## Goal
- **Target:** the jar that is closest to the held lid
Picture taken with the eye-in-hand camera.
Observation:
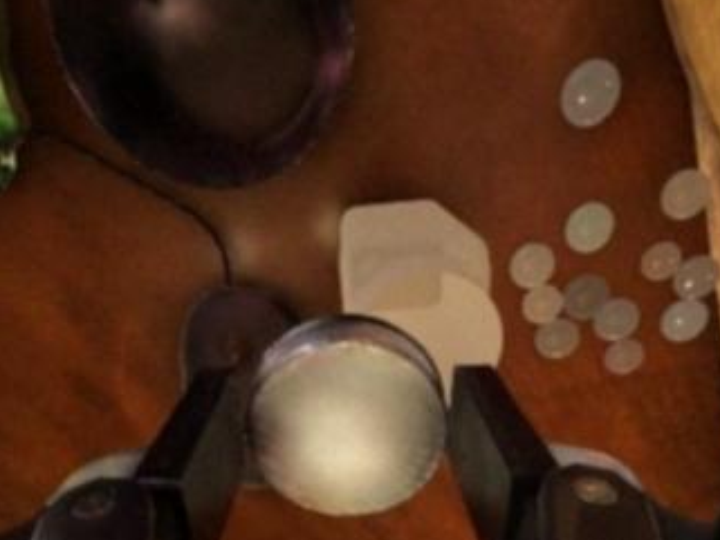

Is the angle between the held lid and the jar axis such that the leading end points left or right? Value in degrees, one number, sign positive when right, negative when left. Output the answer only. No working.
0
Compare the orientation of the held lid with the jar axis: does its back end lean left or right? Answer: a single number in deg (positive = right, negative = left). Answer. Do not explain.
0
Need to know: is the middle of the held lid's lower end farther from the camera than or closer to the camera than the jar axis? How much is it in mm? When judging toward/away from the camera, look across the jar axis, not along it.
farther, 3 mm
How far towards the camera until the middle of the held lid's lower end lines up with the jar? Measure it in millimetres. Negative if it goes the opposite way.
3
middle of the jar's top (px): (427, 348)
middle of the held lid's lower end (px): (347, 408)
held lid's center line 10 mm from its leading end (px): (346, 431)
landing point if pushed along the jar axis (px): (347, 373)
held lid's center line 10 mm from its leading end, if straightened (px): (346, 432)
